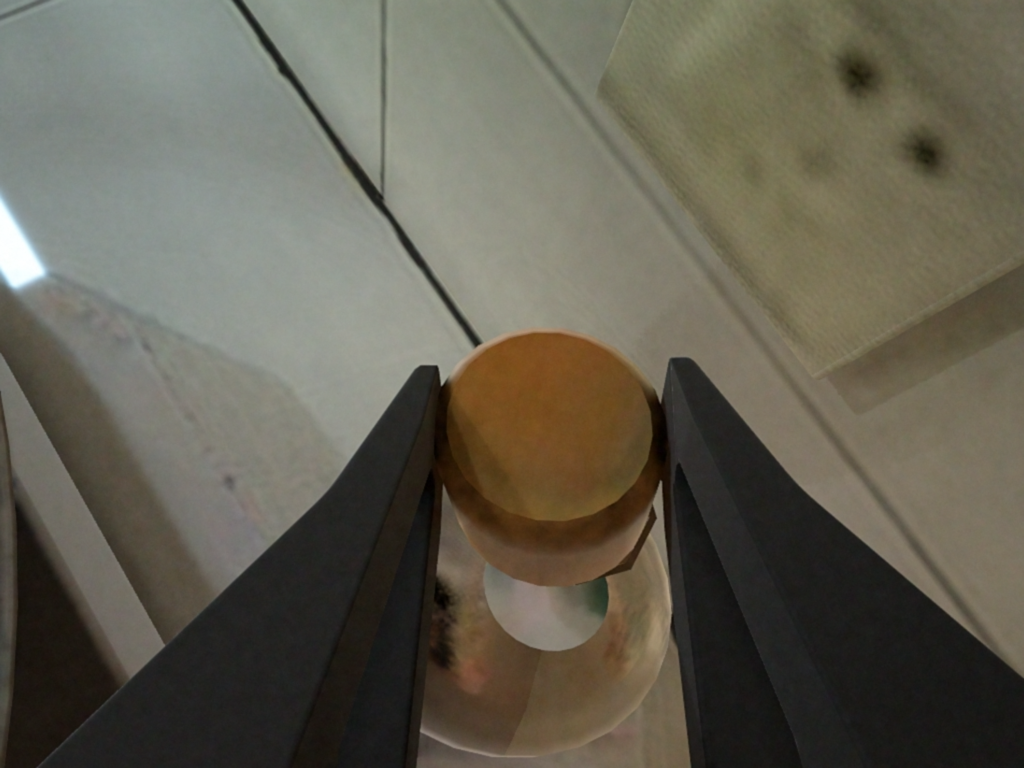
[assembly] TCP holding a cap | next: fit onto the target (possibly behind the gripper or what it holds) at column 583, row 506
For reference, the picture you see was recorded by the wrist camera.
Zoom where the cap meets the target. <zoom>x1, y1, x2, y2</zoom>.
<zoom>340, 310, 740, 710</zoom>
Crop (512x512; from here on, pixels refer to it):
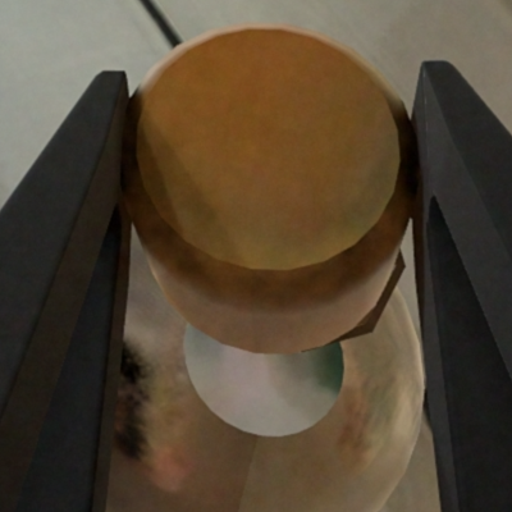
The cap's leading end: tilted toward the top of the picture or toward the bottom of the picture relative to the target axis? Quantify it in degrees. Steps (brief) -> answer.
Leading end at [269, 228]
20 mm back along its center line: [277, 172]
If it were straight, that would be at [306, 205]
The difference has a component of 32.8 px toward the top of the picture
At about 8.57 px/mm, that's 32.8 / 8.57 = 3.8 mm
Its rear end leans asin(3.8 / 20) = 11° that way, so its leading end points toward the bottom of the picture
Final answer: 11° down
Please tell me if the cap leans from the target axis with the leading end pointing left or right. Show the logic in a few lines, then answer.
Leading end at [269, 228]
20 mm back along its center line: [277, 172]
If it were straight, that would be at [306, 205]
The difference has a component of 26.5 px left
At about 8.44 px/mm, that's 26.5 / 8.44 = 3.1 mm
Its rear end leans asin(3.1 / 20) = 9° that way, so its leading end points right
Final answer: Right
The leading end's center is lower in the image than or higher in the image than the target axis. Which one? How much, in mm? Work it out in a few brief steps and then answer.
Leading end at [269, 228], target at [311, 251]
Gap along the axis ≈ 11.4 mm
Pushed straight on, it lands at [252, 238]
Its miss has a component of 11.7 px toward the top of the picture
Scale that way ≈ 6.9 px/mm
Offset = 11.7 / 6.9 = 1.7 mm
Final answer: 1.7 mm higher
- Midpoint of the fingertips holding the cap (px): [270, 103]
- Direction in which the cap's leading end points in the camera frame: [0.00, 0.44, 0.90]
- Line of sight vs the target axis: 16°
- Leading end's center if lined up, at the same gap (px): [332, 242]
